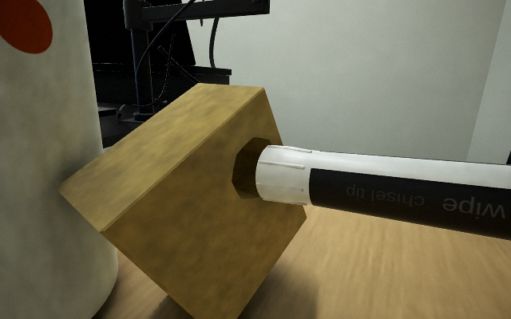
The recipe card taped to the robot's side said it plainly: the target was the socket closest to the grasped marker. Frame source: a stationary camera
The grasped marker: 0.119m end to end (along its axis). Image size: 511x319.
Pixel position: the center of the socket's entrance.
(255, 168)
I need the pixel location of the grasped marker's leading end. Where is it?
(269, 172)
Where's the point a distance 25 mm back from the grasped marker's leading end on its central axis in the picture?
(341, 181)
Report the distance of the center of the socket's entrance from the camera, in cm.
10.3 cm
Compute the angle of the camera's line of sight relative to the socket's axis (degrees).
51
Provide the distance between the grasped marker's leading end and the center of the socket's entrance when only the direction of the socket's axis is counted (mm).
6.6
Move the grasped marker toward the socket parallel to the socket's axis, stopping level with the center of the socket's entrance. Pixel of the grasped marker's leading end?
(255, 167)
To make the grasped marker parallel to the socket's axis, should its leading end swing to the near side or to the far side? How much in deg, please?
8° to the far side
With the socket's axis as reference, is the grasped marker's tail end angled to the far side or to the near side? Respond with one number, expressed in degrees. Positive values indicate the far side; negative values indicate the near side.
8
